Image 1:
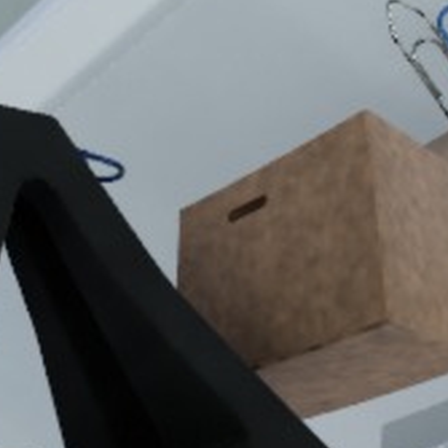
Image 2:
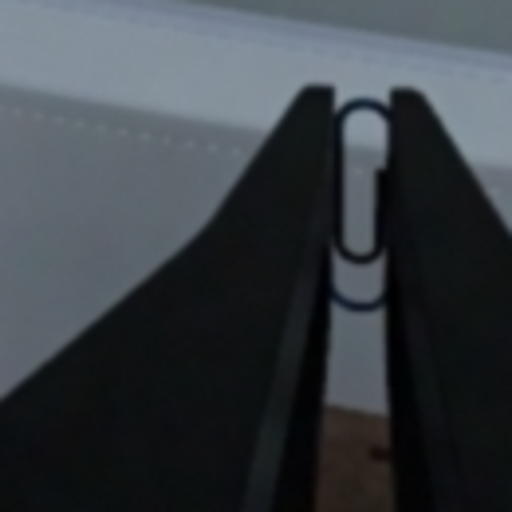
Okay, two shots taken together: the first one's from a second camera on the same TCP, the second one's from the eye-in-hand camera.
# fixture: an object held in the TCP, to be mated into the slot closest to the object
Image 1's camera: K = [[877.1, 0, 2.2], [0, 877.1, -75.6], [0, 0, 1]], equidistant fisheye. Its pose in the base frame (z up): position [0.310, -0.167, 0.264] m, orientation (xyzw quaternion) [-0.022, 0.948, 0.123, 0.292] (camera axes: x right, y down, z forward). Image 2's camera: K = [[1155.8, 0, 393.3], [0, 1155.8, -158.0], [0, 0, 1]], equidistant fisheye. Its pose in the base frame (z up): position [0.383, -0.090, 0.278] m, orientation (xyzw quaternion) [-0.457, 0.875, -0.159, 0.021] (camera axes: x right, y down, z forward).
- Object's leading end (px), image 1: [122, 176]
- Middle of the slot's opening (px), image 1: [247, 208]
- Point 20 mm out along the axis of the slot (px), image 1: [162, 165]
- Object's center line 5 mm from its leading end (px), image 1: [96, 168]
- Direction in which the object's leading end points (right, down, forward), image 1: [0.90, 0.37, 0.21]
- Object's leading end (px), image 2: [358, 310]
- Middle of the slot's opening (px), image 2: [405, 459]
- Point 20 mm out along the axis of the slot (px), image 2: [443, 341]
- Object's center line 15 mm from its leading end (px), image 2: [359, 204]
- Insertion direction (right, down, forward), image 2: [-0.20, 0.93, 0.29]
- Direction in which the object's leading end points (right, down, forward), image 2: [-0.03, 0.95, 0.32]
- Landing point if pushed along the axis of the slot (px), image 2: [327, 431]
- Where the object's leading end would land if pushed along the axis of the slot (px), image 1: [207, 218]
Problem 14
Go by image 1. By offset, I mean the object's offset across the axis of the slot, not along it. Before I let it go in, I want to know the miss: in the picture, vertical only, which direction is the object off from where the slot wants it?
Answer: Down
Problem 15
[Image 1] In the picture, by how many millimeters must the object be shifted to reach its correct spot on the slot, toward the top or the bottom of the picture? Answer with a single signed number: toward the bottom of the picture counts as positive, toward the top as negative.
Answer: -4.6 mm
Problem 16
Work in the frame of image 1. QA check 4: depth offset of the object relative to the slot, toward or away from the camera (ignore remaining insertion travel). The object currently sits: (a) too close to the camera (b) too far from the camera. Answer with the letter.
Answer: b
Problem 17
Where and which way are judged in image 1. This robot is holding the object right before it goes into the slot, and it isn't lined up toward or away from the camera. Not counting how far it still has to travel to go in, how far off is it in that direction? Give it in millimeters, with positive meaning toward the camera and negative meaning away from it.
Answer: -8.9 mm
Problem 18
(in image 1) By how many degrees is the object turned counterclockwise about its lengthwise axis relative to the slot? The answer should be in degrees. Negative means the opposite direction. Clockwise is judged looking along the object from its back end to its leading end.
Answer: -3
